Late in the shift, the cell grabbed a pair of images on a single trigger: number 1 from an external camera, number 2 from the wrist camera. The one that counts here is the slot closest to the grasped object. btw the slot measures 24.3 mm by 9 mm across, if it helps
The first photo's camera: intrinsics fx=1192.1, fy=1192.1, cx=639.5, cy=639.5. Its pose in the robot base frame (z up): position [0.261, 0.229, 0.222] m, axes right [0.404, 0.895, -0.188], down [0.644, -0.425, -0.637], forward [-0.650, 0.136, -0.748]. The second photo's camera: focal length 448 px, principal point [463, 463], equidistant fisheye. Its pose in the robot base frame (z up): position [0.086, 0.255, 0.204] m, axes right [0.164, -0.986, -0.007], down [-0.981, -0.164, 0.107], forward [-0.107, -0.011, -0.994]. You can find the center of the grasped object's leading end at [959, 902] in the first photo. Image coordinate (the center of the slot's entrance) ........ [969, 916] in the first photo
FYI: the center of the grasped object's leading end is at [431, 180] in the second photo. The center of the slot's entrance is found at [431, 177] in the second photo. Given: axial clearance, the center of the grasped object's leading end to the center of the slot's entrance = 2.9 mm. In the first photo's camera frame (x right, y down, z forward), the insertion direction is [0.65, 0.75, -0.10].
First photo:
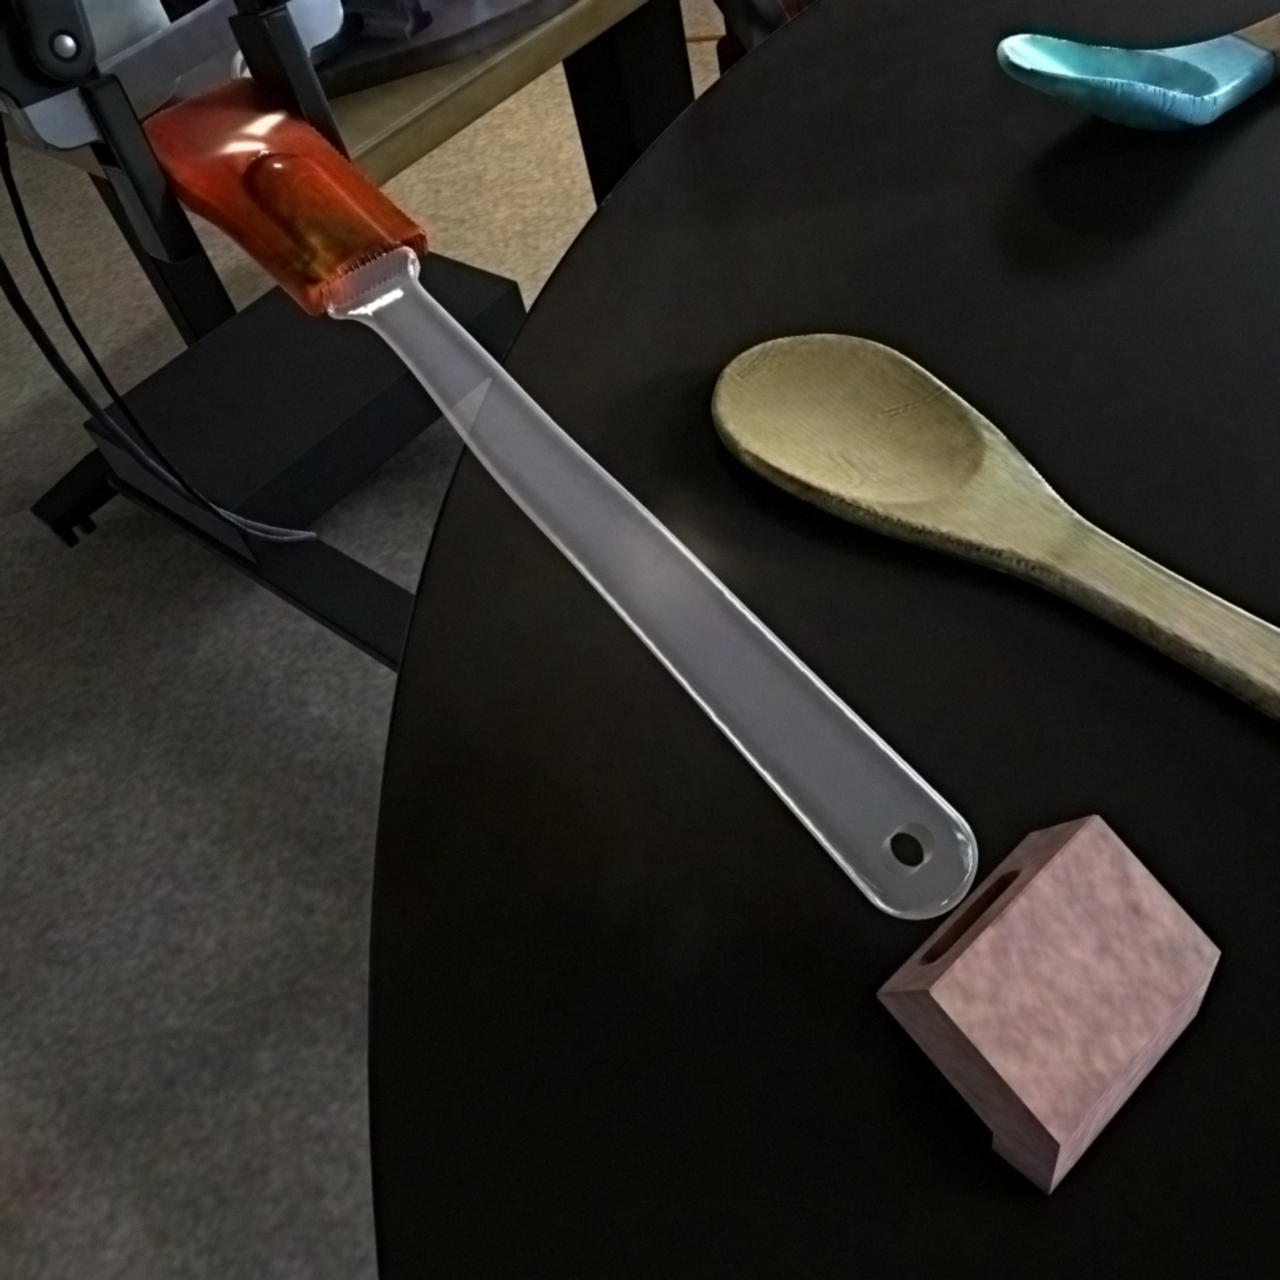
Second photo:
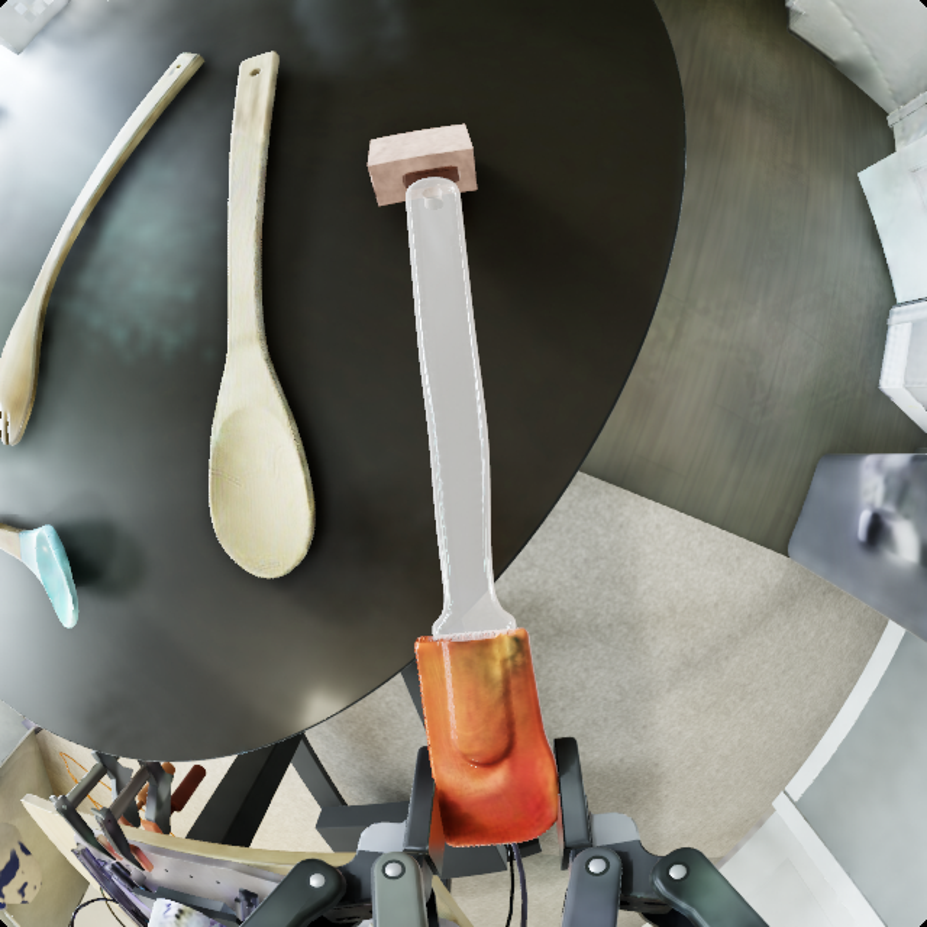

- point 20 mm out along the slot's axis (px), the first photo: [890, 825]
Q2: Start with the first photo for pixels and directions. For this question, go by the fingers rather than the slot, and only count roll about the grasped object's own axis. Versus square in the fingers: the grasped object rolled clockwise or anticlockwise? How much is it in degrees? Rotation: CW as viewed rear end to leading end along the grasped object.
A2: clockwise, 4.6°
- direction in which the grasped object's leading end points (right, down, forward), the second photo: [-0.11, -0.96, 0.26]
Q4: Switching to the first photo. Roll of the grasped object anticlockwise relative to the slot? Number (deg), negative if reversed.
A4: -3.1
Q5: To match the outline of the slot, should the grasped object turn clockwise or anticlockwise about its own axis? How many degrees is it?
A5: anticlockwise, 3.1°
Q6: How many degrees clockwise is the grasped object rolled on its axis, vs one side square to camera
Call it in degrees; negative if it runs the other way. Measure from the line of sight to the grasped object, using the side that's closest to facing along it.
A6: -20.0
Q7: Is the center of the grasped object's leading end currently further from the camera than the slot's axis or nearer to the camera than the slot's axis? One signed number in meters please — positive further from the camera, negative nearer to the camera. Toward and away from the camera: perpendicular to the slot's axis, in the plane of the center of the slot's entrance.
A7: 0.000
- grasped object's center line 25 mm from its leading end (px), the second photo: [435, 219]
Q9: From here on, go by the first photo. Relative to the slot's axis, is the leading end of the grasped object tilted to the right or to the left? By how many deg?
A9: right, 3.2°
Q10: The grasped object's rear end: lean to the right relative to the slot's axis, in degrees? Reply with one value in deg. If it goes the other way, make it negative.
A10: -3.2
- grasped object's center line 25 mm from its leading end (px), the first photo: [853, 794]
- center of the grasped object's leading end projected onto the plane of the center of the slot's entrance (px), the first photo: [970, 916]
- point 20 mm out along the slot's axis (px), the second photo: [434, 200]
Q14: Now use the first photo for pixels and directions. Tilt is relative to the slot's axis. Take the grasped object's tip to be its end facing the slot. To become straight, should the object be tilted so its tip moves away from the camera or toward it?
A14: It should be tilted so its tip moves away from the camera.
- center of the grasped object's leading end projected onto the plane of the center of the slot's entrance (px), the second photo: [430, 177]
